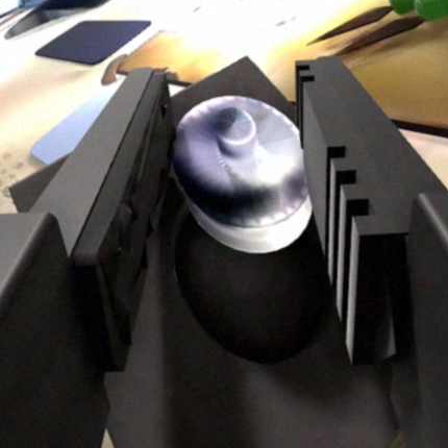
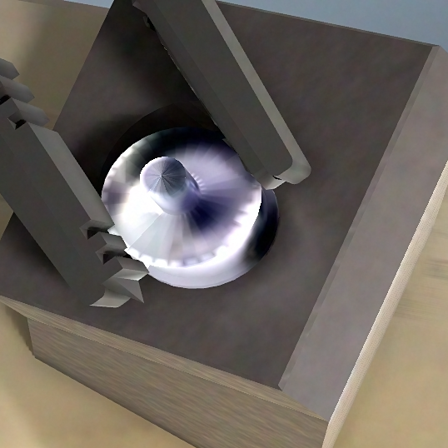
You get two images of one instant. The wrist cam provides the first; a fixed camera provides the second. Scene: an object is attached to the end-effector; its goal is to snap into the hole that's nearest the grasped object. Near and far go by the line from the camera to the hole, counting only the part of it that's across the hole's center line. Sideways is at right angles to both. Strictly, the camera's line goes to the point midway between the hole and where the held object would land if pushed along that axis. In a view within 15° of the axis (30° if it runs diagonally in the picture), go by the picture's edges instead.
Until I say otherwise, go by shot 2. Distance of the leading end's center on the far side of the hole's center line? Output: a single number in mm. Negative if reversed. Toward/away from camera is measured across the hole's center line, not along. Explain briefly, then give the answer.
Shot 2: leading end at (199, 219), hole at (176, 178)
Shot 1: leading end at (245, 182), hole at (253, 256)
Let g be the gap along the axis, d the offset away from shot 2's camera, and s the offset downward in shot 2
s ≈ 2.8 mm
In shot 2 it looks -6.1 mm out along the axis: 0.69 g + 0.72 d = -6.1
In shot 1 it looks 9.3 mm out along the axis: 0.22 g - 0.61 d + 0.76 s = 9.3
Solving: g = 2.5 mm, d = -10.9 mm
=> -10.9
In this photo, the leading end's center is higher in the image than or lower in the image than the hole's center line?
lower
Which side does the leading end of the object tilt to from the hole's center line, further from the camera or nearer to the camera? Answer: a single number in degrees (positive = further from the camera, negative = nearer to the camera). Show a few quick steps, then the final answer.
If it were straight, the object would be seen about 43° from end-on
It's seen about 34° from end-on
Its tail end leans 43 - 34 = 9° nearer to the camera, so its leading end points further from the camera
=> 9
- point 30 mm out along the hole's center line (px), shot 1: (283, 196)
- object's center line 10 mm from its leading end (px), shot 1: (242, 152)
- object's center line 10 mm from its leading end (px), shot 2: (171, 191)
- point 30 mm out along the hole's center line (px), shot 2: (54, 87)
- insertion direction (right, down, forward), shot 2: [0.56, 0.35, 0.75]
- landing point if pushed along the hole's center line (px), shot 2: (209, 226)
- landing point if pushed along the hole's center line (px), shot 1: (244, 187)
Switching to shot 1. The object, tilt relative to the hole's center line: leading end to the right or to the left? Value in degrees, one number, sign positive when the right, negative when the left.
10
